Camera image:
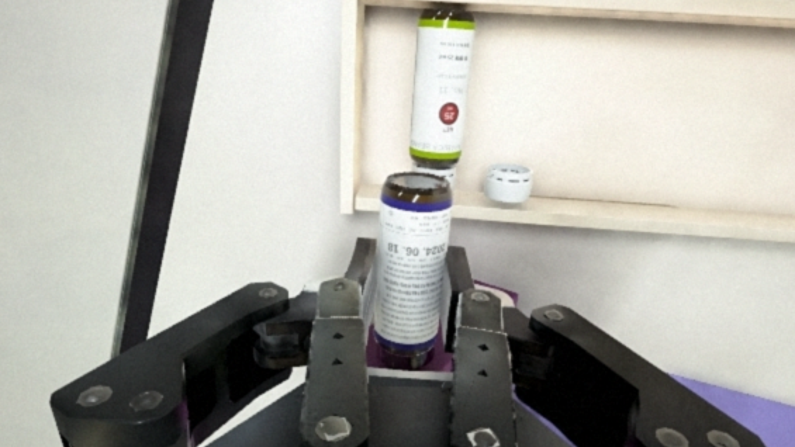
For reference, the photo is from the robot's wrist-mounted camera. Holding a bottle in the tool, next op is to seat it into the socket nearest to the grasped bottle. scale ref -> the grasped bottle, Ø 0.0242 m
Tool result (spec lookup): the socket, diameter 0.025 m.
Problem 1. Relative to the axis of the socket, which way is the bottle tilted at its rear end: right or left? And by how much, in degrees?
Right, 1°
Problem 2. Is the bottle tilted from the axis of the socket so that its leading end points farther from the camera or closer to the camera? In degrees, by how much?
0°
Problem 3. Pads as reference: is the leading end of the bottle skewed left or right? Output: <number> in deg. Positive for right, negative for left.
0
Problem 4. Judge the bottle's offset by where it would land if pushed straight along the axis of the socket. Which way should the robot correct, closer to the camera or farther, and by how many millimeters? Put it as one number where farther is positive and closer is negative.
+9 mm
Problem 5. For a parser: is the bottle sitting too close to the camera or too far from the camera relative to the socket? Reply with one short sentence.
It is too close to the camera.
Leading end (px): (403, 355)
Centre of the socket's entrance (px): (404, 350)
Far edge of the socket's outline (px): (405, 333)
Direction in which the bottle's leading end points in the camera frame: [-0.06, 0.90, 0.44]
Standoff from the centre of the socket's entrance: 4 mm
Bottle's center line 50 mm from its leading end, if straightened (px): (411, 236)
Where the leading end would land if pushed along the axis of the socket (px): (402, 363)
